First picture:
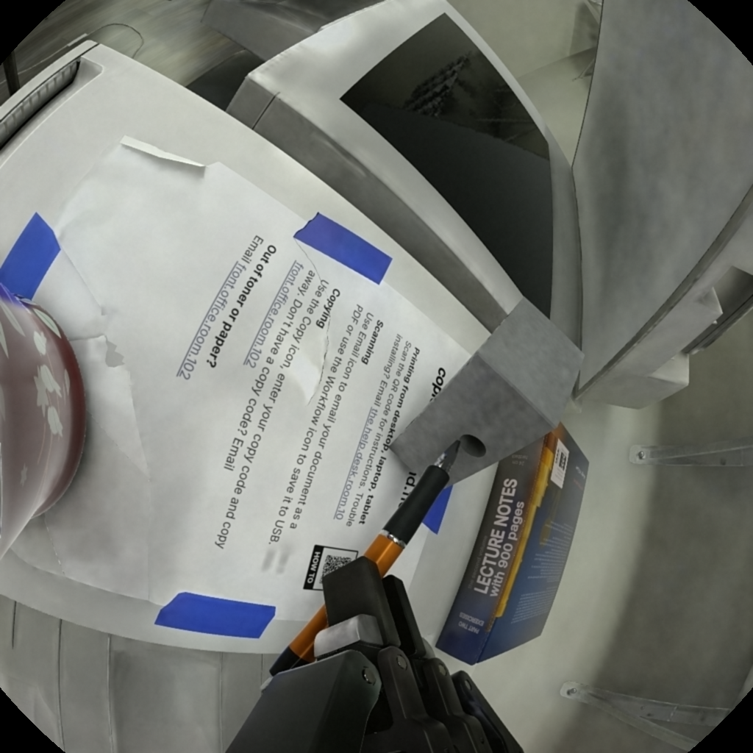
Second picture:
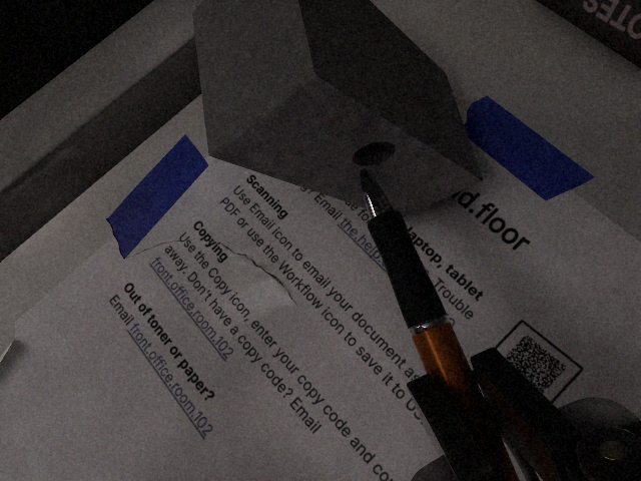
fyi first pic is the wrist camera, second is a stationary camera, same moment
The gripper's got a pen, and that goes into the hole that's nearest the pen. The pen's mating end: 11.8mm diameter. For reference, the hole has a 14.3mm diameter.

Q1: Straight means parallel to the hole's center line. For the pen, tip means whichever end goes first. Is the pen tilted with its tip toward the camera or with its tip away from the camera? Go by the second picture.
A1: It's tilted 3° with its tip toward the camera.

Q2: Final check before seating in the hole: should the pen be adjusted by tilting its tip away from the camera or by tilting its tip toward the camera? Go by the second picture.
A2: It should be adjusted by tilting its tip 3° away from the camera.

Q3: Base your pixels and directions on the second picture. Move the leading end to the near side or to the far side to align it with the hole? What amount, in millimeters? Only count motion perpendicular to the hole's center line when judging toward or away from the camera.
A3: 5 mm to the near side

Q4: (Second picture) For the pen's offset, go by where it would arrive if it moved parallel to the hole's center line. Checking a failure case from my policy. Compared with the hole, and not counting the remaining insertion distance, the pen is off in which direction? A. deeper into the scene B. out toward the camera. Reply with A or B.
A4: A
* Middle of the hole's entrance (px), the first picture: [472, 446]
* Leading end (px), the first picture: [458, 441]
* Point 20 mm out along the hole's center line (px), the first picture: [450, 476]
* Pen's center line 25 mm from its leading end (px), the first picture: [431, 484]
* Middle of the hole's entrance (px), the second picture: [373, 154]
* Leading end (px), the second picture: [363, 170]
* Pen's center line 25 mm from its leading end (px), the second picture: [391, 237]
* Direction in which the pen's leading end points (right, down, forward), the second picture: [-0.33, -0.89, 0.31]
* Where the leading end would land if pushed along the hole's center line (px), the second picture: [361, 164]
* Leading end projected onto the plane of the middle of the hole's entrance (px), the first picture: [461, 438]

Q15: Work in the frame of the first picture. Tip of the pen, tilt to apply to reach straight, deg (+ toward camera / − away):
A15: -7°

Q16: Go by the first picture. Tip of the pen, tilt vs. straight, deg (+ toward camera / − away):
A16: 7°
